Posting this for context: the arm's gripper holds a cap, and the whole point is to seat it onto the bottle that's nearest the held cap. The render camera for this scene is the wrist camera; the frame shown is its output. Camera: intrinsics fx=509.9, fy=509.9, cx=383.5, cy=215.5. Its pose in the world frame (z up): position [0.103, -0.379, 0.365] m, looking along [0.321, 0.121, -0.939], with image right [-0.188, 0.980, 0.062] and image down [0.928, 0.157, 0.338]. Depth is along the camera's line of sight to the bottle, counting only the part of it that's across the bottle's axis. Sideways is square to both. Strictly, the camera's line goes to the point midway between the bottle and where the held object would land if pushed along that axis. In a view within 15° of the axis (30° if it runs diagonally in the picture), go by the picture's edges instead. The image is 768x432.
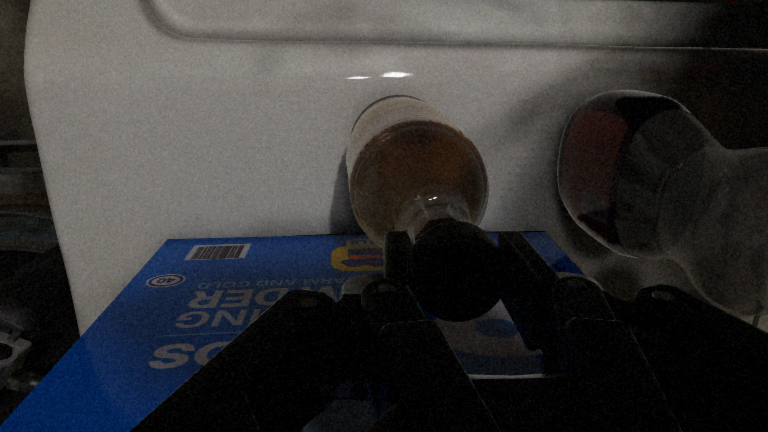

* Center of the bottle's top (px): (443, 244)
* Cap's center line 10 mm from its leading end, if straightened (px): (459, 277)
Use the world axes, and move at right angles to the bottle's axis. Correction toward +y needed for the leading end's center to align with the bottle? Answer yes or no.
Yes
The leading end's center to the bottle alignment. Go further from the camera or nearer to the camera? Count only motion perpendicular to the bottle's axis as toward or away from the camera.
Further
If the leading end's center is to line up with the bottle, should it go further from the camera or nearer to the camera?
Further
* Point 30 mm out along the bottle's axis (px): (459, 281)
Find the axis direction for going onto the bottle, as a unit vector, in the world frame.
[0.00, 0.00, -1.00]
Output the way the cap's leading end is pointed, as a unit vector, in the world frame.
[0.02, 0.02, -1.00]
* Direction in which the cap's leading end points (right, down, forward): [-0.05, -0.32, 0.95]
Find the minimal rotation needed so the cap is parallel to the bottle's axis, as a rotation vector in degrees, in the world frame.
[-1, 1, 0]
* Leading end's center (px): (453, 263)
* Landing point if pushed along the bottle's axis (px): (441, 239)
